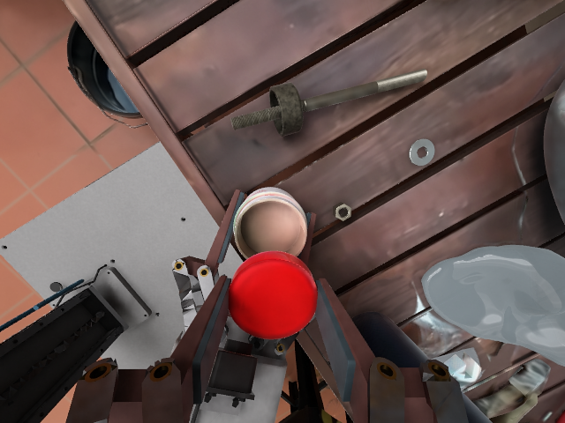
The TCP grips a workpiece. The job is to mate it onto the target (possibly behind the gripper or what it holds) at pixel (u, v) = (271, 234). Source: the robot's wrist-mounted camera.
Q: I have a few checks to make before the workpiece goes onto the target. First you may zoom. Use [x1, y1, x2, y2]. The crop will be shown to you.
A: [140, 90, 410, 360]
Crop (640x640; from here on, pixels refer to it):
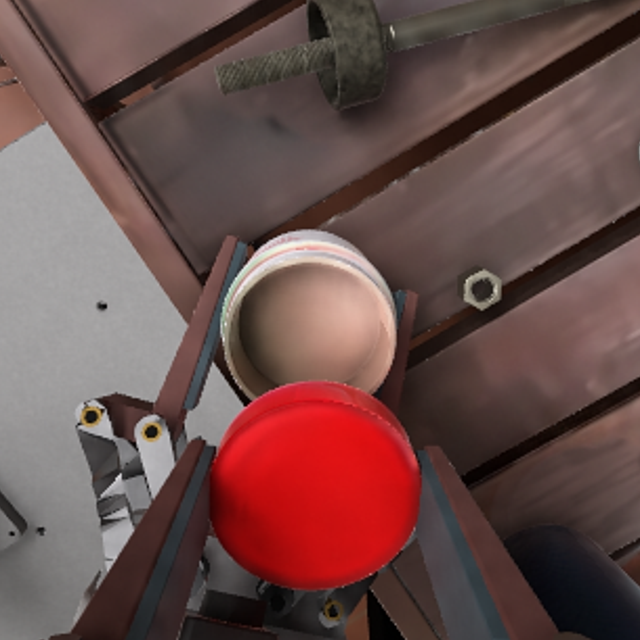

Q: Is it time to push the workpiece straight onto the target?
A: No. Move the workpiece 34.8 mm to the near side. Then push it straight on.

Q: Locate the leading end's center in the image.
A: (315, 472)

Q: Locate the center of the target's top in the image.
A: (310, 341)

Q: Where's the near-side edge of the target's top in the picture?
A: (307, 256)

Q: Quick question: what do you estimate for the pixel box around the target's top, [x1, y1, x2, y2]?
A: [223, 257, 396, 421]

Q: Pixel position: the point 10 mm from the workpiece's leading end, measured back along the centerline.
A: (316, 494)

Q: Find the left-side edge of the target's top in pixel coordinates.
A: (222, 345)

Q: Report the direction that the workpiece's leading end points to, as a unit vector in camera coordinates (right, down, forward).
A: [-0.06, -0.21, 0.98]

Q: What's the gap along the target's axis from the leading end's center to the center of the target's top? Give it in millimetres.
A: 12.3 mm

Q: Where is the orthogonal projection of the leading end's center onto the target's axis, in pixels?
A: (311, 355)

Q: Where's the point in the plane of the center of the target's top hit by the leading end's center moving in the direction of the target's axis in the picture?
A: (314, 449)

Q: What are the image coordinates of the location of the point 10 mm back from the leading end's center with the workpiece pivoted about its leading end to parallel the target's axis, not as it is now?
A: (316, 493)
